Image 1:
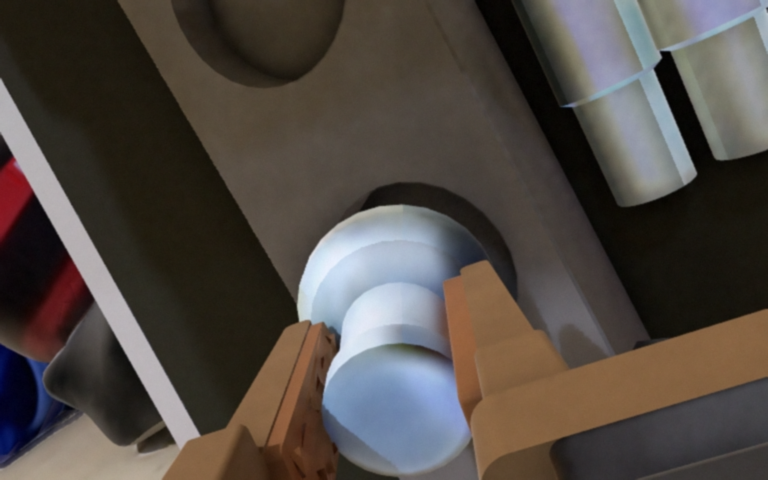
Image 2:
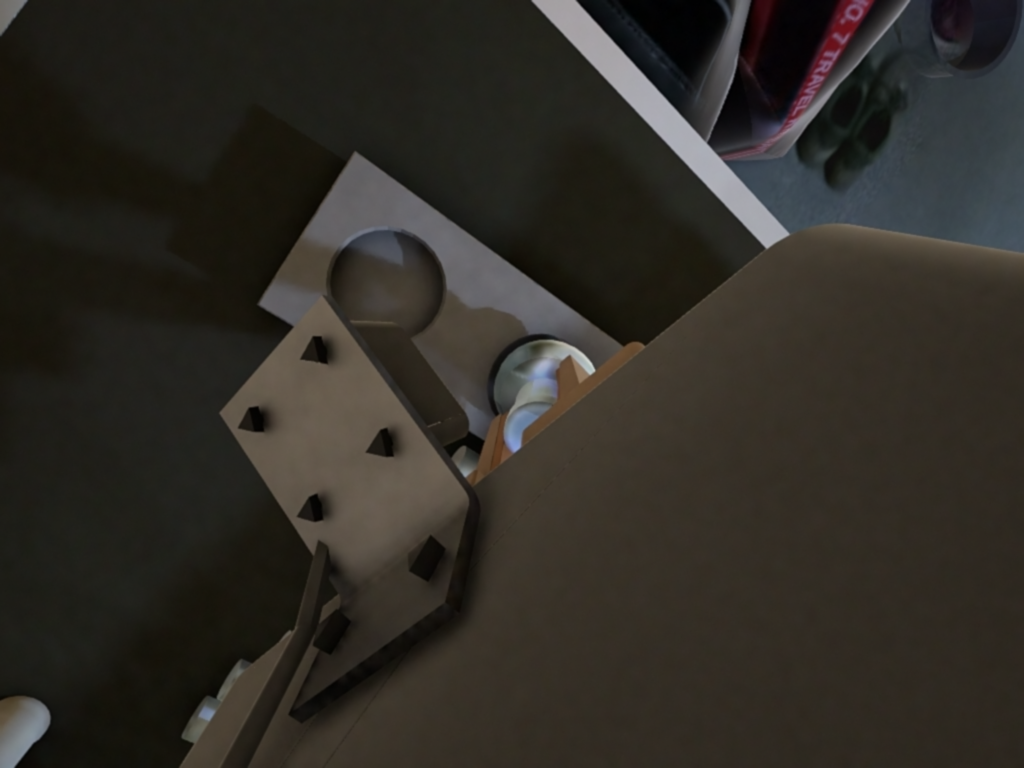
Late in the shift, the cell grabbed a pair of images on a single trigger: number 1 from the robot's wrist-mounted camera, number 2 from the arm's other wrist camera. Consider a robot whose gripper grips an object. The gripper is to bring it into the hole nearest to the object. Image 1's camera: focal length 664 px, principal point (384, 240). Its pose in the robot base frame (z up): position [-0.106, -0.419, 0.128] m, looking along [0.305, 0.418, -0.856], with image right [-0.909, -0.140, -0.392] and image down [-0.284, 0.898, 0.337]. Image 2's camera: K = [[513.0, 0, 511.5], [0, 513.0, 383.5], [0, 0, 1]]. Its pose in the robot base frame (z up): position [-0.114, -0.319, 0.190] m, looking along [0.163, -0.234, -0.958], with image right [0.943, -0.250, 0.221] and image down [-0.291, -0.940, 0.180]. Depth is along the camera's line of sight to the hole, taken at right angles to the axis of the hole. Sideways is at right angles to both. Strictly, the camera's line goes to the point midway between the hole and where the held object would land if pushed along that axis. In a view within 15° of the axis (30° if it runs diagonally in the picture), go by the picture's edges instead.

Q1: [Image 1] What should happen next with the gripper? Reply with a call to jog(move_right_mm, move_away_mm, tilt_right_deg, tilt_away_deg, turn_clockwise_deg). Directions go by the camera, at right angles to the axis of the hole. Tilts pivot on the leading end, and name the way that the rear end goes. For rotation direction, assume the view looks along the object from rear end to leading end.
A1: jog(0.1, -0.5, -17, 15, 0)
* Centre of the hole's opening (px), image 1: (418, 278)
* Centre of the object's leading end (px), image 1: (399, 299)
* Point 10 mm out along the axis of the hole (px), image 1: (397, 301)
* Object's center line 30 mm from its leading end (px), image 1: (399, 398)
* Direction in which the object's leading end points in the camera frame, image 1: [0.02, -0.34, 0.94]
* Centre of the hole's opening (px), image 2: (539, 386)
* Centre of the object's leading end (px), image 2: (546, 389)
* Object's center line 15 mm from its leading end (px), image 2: (544, 408)
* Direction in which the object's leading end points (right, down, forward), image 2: [0.12, -0.35, 0.93]
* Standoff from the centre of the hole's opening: 8.3 mm
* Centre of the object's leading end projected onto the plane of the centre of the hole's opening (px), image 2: (539, 385)
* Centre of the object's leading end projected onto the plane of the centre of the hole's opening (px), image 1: (416, 280)

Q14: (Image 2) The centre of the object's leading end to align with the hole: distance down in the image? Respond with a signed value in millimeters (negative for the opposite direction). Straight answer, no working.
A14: 0.5
